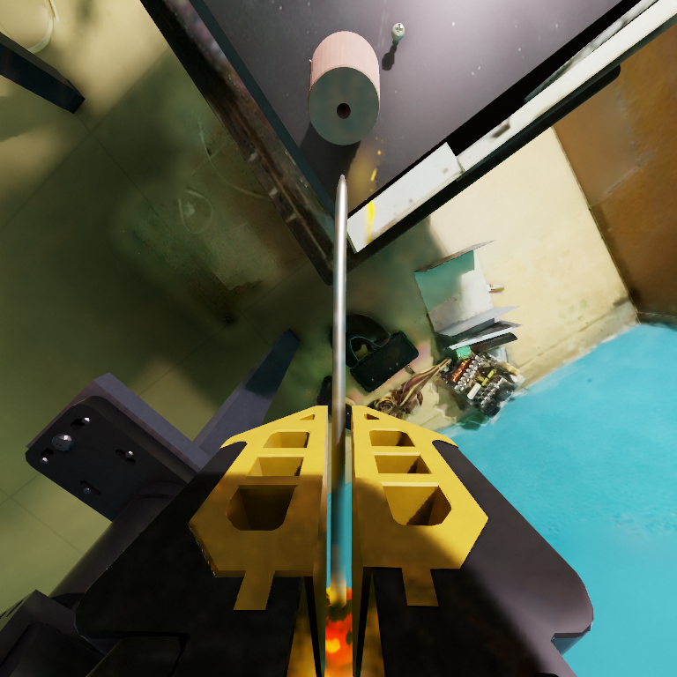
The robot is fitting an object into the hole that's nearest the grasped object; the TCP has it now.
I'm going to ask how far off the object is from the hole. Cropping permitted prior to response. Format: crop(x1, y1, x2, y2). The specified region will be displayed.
crop(240, 20, 460, 240)
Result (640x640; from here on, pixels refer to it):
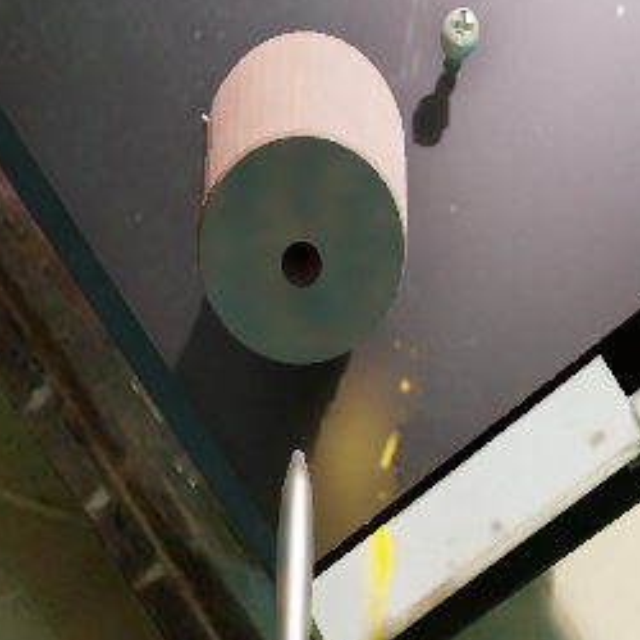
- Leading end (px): (297, 454)
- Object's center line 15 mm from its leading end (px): (296, 560)
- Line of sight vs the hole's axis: 35 degrees
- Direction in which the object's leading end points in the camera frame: [0.01, -1.00, 0.10]
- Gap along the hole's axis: 32.6 mm
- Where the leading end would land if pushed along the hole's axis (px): (301, 265)
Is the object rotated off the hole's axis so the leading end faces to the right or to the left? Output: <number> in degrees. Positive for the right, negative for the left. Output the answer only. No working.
0
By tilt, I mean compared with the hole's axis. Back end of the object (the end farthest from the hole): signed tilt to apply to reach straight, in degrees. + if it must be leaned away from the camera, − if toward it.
-7°
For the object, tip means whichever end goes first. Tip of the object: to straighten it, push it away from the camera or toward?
Away
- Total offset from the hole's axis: 0.1 mm
